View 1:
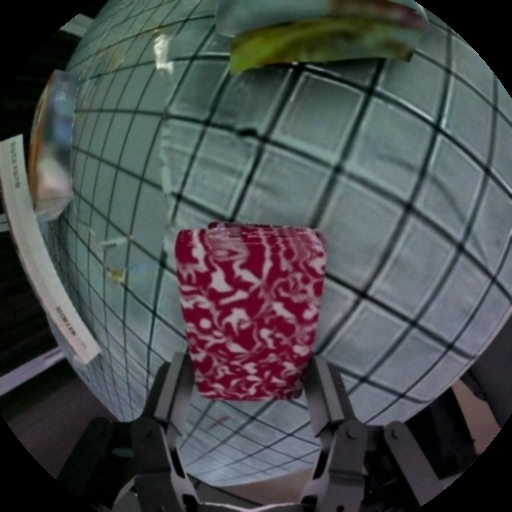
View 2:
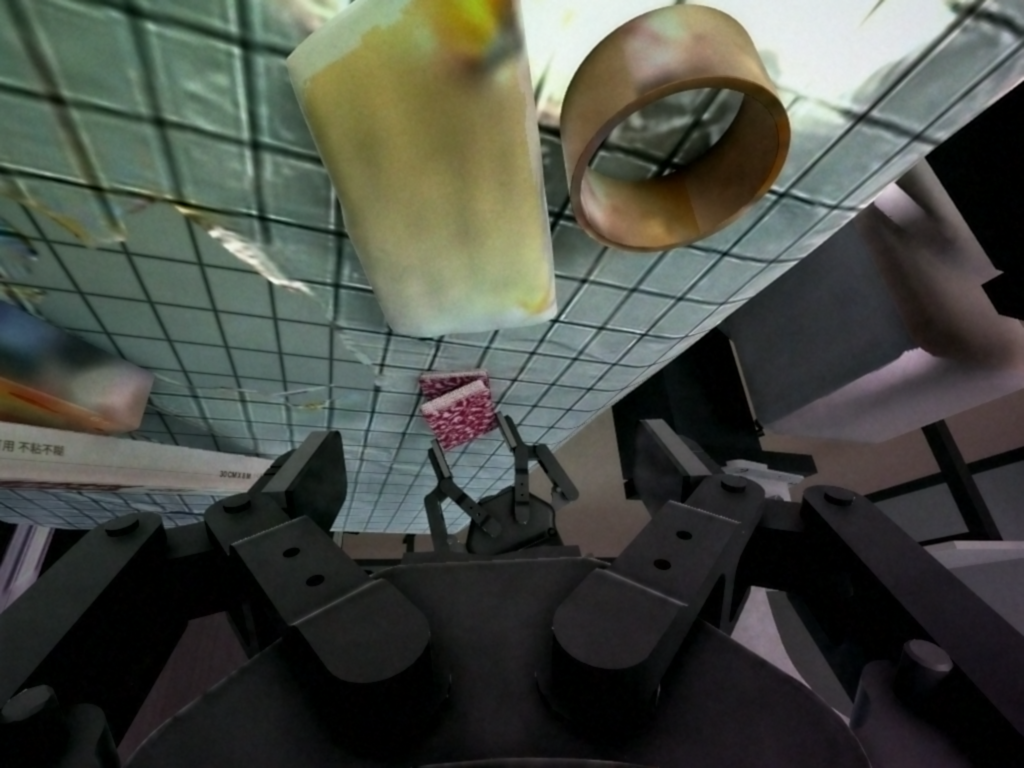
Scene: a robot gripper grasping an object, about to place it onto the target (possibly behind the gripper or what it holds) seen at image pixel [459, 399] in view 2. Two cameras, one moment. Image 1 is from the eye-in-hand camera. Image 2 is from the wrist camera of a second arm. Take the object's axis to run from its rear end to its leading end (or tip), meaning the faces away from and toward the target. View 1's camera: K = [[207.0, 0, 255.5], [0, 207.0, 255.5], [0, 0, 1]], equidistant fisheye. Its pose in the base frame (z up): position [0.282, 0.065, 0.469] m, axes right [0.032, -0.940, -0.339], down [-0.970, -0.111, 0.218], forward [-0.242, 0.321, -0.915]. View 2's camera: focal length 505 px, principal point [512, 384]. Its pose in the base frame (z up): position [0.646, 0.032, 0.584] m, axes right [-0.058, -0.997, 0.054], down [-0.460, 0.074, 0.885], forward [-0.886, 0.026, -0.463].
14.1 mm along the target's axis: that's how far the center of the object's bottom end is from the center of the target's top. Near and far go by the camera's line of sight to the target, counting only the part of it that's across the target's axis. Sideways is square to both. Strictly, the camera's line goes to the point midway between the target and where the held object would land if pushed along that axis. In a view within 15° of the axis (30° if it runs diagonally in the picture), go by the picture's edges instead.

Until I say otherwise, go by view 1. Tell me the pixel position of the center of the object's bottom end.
[247, 324]

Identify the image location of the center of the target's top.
[257, 310]

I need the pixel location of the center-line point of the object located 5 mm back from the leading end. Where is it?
[247, 330]

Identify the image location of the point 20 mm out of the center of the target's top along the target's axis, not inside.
[242, 329]

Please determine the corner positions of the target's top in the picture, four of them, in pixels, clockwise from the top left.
[206, 221], [324, 229], [300, 380], [213, 357]

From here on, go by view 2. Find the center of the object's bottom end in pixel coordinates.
[459, 413]

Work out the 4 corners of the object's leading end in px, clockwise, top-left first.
[417, 406], [481, 378], [494, 419], [440, 443]

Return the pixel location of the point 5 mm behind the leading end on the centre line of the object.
[461, 418]

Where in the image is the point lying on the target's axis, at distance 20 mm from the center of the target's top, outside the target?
[459, 419]

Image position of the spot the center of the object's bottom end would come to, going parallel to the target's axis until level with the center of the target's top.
[459, 399]

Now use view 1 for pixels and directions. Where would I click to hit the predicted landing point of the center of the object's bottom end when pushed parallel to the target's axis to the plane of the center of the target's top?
[257, 310]

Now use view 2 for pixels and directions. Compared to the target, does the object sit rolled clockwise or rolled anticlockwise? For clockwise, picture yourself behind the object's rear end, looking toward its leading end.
anticlockwise

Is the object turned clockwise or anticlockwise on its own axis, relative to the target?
anticlockwise

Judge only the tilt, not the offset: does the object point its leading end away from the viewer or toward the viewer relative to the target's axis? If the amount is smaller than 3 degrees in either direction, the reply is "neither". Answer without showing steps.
away

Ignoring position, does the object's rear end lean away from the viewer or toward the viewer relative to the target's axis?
toward
